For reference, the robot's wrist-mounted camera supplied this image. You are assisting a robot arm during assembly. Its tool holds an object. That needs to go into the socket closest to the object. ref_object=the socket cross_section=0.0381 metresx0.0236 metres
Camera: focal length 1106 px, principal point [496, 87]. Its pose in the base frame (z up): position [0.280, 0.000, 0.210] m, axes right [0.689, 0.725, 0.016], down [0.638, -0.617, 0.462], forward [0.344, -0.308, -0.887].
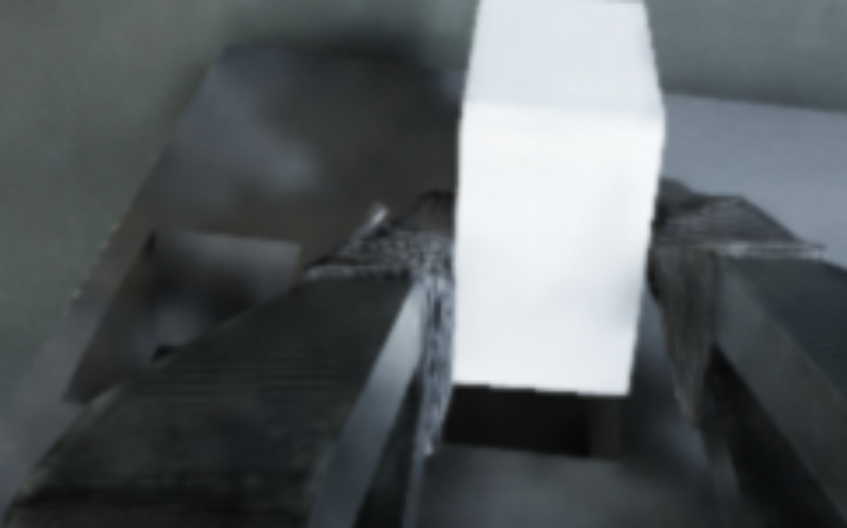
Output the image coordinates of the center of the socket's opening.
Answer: [532, 351]

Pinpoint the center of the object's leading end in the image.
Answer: [539, 303]

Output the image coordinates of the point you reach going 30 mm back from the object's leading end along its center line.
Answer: [557, 110]

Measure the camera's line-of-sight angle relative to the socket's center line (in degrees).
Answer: 50°

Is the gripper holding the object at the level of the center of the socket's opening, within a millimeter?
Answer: No

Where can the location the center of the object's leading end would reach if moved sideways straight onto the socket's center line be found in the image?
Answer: [540, 303]

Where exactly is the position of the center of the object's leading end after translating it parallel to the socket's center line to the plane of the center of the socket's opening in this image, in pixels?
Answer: [532, 351]

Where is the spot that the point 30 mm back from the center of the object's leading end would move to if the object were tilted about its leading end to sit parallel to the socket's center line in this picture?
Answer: [569, 112]

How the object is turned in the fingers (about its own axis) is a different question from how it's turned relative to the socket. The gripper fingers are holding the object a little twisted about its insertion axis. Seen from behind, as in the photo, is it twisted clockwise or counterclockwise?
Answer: Clockwise

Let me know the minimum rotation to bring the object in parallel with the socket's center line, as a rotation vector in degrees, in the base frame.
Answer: [1, 0, -3]

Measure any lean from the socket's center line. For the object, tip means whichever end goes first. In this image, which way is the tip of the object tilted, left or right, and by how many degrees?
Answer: Right, 3 degrees

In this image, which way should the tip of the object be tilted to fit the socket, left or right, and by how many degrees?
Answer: Left, 3 degrees

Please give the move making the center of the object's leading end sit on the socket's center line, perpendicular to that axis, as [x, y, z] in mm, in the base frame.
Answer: [0.1, 0.1, 0.0]
